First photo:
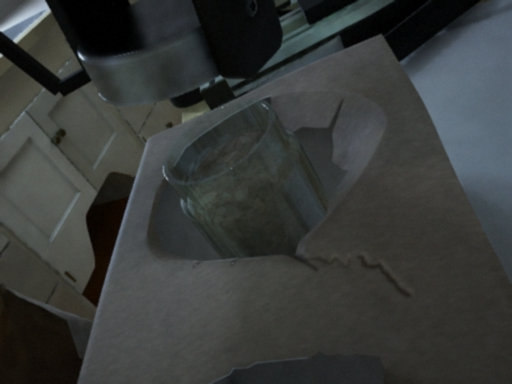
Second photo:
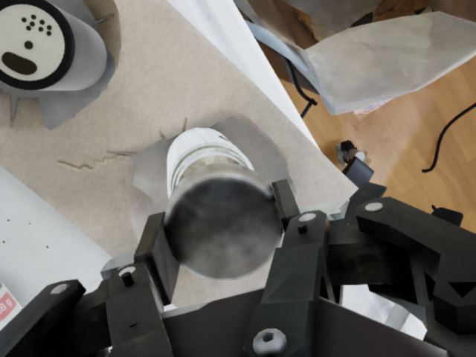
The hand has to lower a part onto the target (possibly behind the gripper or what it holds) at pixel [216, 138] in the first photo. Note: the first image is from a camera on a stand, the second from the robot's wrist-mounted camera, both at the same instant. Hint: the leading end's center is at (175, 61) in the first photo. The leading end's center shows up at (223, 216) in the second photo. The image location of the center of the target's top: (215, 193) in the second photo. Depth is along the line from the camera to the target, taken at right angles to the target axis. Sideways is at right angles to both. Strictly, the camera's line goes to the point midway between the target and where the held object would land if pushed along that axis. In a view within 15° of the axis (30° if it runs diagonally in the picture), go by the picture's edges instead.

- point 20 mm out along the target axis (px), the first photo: (181, 85)
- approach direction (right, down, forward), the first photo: [0.45, 0.68, 0.58]
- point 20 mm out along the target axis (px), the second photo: (220, 205)
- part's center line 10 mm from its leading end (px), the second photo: (223, 226)
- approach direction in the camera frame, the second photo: [-0.15, -0.20, 0.97]
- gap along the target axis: 26.0 mm
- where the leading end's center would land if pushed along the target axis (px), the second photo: (216, 199)
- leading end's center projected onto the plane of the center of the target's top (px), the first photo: (222, 132)
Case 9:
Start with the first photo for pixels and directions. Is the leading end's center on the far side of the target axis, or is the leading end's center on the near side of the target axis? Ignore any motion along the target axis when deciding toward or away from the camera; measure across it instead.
far side
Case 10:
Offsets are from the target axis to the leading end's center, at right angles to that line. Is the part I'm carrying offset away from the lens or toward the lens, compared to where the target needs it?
It's offset away from the lens.
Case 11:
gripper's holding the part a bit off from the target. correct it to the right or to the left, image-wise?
to the left
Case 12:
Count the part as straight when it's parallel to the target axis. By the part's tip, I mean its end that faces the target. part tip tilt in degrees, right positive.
-9
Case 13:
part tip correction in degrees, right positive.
9
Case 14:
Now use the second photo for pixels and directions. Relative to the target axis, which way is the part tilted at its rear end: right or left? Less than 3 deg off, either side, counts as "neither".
left
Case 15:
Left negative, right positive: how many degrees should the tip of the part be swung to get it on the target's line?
-9°
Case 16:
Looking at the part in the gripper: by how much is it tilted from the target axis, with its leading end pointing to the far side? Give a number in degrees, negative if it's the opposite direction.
-4
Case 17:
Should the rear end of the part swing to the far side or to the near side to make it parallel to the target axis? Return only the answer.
near side
